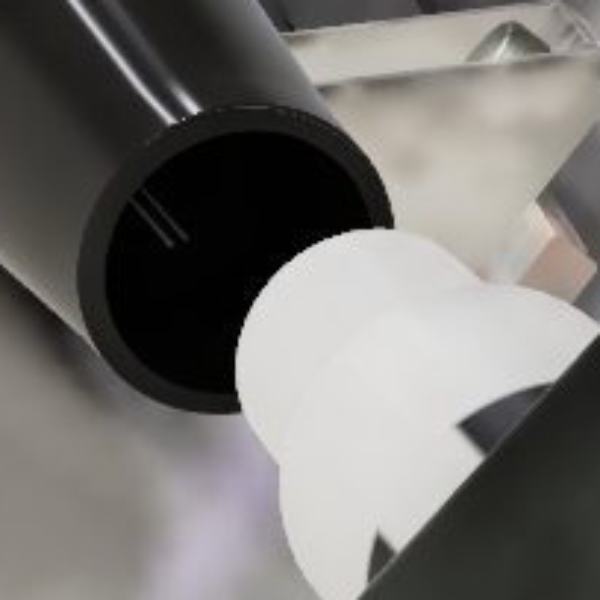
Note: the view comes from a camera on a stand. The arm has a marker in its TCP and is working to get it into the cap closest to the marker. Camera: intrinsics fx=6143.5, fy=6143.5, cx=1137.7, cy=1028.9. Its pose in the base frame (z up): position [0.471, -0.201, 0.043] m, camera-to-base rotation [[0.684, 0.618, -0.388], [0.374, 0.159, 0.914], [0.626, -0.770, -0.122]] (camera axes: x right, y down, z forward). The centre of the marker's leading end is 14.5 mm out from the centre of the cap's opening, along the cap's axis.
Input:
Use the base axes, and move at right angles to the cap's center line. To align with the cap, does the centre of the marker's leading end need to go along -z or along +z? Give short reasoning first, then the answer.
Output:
Move right ≈ -0.9 mm, along [0.33, 0.64, 0.69]
Move toward the bottom of the picture ≈ 1.3 mm, along [0.32, 0.62, -0.72]
z: -0.9 × 0.69 + 1.3 × -0.72 = -1.6 mm
Final answer: -z
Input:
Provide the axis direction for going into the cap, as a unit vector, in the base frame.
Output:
[-0.89, 0.46, -0.01]
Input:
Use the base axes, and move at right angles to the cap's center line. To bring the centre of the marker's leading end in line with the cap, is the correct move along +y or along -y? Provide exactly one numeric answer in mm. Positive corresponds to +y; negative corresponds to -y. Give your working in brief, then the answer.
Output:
Move right ≈ -0.9 mm, along [0.33, 0.64, 0.69]
Move toward the bottom of the picture ≈ 1.3 mm, along [0.32, 0.62, -0.72]
y: -0.9 × 0.64 + 1.3 × 0.62 = 0.2 mm
Final answer: +0.2
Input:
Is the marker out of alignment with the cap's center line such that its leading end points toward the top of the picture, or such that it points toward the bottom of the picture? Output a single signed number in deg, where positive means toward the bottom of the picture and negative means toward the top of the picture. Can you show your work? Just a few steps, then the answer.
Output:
Leading end at (362, 353)
10 mm back along its center line: (442, 441)
If it were straight, that would be at (440, 442)
The difference has a component of 0.5 px toward the top of the picture
At about 20.6 px/mm, that's 0.5 / 20.6 = 0.0 mm
Its back end leans asin(0.0 / 10) = 0° that way
Final answer: 0
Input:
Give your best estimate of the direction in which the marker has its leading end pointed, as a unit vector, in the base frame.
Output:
[-0.89, 0.46, -0.01]
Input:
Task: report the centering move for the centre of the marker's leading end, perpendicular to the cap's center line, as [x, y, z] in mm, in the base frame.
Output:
[0.1, 0.2, -1.6]
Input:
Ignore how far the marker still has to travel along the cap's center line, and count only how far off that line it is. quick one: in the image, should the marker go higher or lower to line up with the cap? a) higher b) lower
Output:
b
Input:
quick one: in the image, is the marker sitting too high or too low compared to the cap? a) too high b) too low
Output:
a
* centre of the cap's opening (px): (240, 263)
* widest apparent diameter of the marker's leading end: 269 px
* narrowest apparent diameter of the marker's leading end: 233 px
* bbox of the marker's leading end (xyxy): [235, 227, 488, 477]
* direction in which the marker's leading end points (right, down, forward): [-0.45, -0.47, 0.76]
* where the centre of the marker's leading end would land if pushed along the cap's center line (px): (256, 234)
